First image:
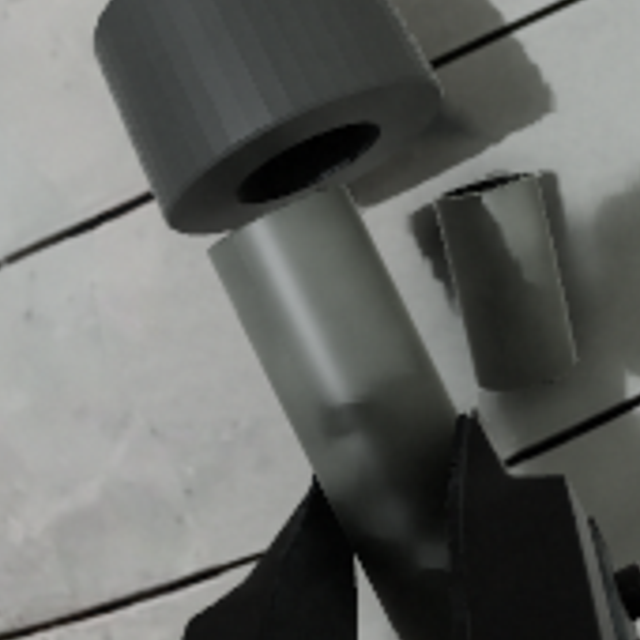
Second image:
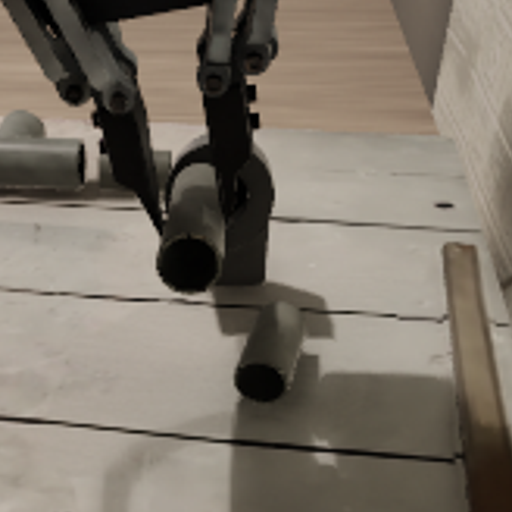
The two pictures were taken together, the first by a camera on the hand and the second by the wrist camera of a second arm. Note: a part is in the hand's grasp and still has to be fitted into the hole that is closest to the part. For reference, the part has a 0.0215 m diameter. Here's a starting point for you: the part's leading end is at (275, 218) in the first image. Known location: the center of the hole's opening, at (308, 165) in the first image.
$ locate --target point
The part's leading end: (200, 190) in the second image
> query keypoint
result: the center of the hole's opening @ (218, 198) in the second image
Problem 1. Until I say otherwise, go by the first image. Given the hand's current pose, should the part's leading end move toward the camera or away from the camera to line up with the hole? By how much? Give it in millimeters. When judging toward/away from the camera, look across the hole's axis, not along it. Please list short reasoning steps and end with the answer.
Leading end at (275, 218), hole at (308, 165)
Gap along the axis ≈ 6.0 mm
Pushed straight in, it lands at (258, 181)
Its miss has a component of 7.0 px toward the camera
Scale that way ≈ 1.93 px/mm
Offset = 7.0 / 1.93 = 3.6 mm
Answer: Away, 3.6 mm

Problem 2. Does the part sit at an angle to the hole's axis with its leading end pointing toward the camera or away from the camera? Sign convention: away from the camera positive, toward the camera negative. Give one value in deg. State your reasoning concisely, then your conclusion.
If it were straight, the part would be seen about 76° from end-on
It's seen about 83° from end-on
Its tail end leans 83 - 76 = 7° away from the camera, so its leading end points toward the camera
Answer: -7
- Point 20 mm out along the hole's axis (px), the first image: (369, 288)
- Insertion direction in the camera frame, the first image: [-0.41, -0.87, 0.27]
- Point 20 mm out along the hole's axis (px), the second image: (217, 208)
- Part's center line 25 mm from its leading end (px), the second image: (197, 211)
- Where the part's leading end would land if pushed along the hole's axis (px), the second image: (201, 187)
